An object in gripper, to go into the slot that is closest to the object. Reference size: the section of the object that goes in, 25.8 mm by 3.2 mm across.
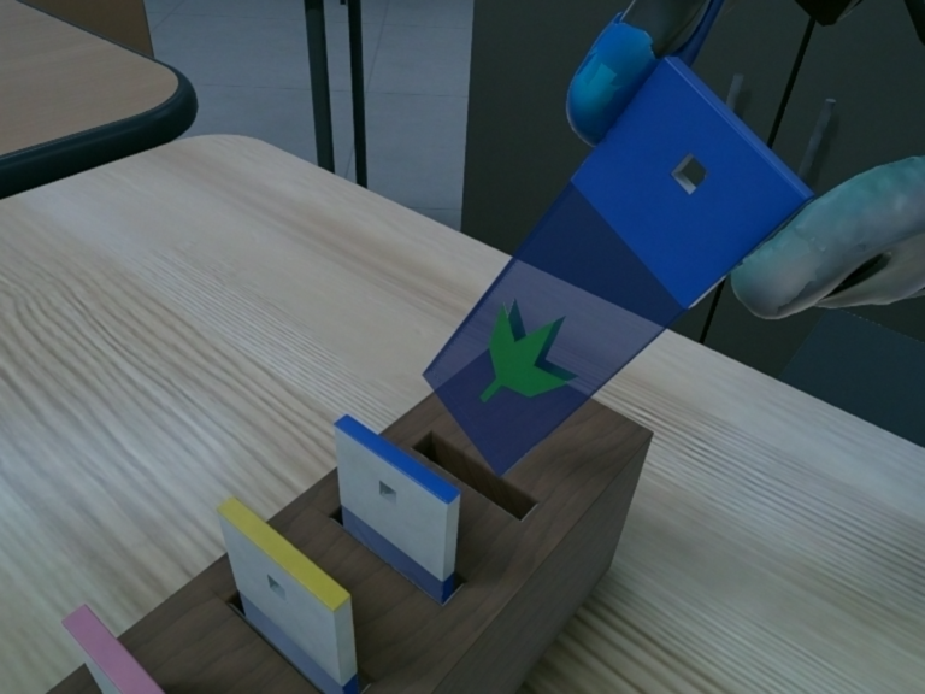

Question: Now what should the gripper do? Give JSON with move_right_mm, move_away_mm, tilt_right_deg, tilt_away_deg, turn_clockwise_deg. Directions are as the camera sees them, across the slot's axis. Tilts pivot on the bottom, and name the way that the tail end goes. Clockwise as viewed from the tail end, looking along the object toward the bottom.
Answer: {"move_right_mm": 3.0, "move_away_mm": -1.4, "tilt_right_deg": -25, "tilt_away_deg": 8, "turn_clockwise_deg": -6}

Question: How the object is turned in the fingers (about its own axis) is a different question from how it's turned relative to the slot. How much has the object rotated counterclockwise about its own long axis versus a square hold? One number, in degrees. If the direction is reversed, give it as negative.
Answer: 0
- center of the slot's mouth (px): [474, 473]
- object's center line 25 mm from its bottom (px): [529, 351]
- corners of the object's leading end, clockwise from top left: [420, 374], [431, 369], [508, 471], [498, 478]
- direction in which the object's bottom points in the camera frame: [-0.46, 0.57, 0.68]
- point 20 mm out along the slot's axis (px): [481, 405]
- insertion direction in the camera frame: [-0.05, 0.77, 0.64]
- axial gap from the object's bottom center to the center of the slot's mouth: 13.4 mm
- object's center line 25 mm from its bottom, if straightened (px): [471, 323]
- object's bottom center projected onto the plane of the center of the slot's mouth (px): [460, 467]
